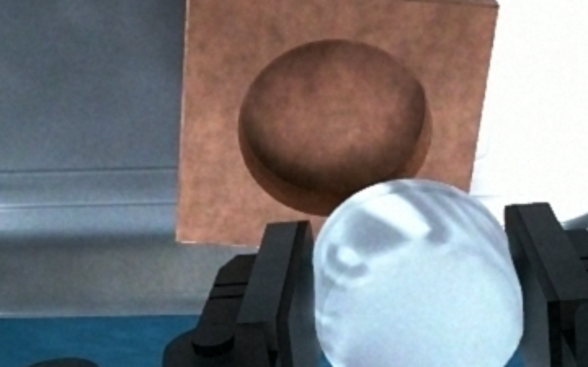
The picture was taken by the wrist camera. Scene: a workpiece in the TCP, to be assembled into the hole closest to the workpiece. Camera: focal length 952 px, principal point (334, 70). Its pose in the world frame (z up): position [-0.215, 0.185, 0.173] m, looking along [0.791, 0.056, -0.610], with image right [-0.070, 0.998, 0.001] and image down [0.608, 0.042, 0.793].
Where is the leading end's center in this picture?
(411, 262)
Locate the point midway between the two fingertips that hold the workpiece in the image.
(413, 284)
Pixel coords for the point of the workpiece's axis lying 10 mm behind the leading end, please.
(414, 299)
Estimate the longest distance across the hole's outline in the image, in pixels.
195
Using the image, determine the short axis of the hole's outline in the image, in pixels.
176
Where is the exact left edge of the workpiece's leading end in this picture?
(313, 273)
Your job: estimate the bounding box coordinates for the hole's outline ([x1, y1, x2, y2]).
[238, 39, 432, 216]
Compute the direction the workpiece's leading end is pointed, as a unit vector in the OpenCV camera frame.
[0.02, -0.38, 0.92]
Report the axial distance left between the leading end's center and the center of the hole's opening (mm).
29.9
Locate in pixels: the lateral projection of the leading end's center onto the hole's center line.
(342, 207)
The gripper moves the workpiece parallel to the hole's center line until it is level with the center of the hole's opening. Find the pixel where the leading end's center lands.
(393, 180)
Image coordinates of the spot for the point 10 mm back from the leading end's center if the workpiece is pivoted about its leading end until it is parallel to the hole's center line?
(418, 297)
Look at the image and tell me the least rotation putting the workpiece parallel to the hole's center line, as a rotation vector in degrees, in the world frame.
[-3, -3, -2]
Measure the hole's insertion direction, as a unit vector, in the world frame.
[0.54, 0.00, -0.84]
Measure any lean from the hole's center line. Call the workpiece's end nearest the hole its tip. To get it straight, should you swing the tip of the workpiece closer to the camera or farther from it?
farther
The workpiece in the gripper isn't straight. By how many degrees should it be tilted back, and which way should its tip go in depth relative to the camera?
2°, tip away from the camera
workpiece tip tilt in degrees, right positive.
4
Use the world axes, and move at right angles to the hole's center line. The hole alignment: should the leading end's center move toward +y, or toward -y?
-y
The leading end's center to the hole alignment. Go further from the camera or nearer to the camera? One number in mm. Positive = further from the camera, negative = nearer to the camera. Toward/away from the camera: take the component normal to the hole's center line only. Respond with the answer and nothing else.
-12.0
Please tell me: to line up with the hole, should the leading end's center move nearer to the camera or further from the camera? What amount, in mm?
12.0 mm nearer
